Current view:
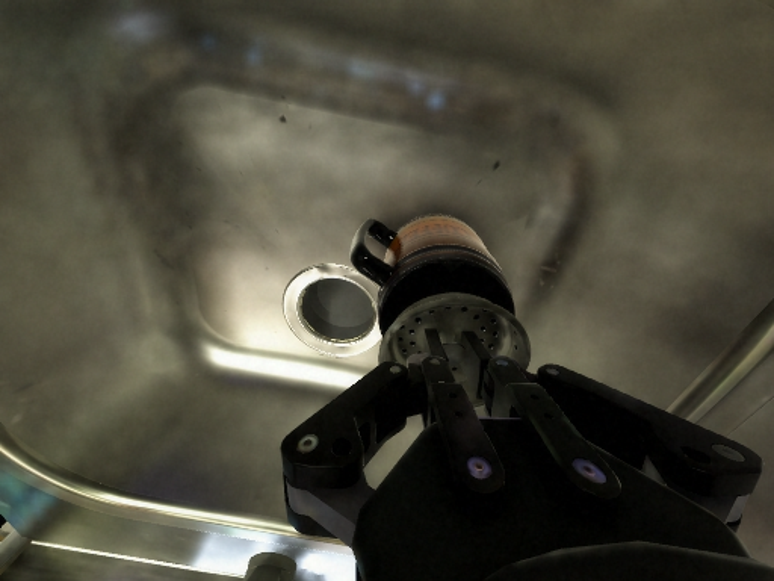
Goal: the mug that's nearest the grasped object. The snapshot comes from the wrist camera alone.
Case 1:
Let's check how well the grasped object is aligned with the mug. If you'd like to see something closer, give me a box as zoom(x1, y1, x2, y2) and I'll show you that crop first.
zoom(340, 180, 570, 410)
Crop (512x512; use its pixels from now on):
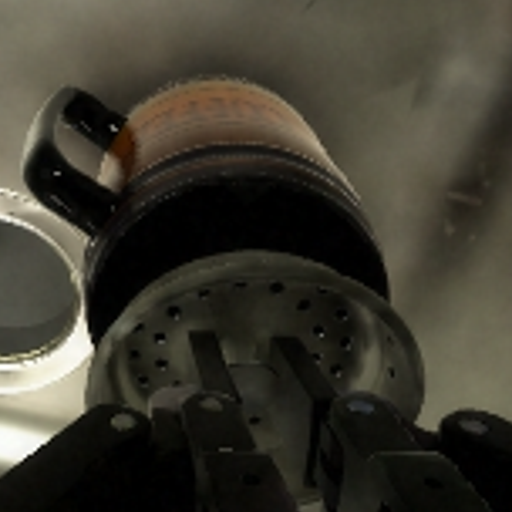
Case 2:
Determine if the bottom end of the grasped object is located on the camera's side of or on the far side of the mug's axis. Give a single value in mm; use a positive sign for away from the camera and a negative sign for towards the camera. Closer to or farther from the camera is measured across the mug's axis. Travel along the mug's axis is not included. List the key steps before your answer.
Leading end at (237, 346), mug at (235, 318)
Gap along the axis ≈ 4.5 mm
Pushed straight in, it lands at (235, 337)
Its miss has a component of 18.2 px away from the camera
Scale that way ≈ 2.92 px/mm
Offset = 18.2 / 2.92 = 6.2 mm
Answer: +6.2
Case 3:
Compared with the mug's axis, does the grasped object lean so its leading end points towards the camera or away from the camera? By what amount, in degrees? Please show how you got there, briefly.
Leading end at (237, 346)
20 mm back along its center line: (248, 399)
If it were straight, that would be at (247, 395)
The difference has a component of 4.5 px away from the camera
At about 3.09 px/mm, that's 4.5 / 3.09 = 1.5 mm
Its back end leans asin(1.5 / 20) = 4° that way, so its leading end points towards the camera
Answer: Towards, 4°
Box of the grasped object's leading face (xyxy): [124, 250, 354, 426]
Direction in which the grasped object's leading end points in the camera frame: [0.05, -0.52, 0.85]
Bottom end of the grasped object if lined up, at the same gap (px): (237, 328)
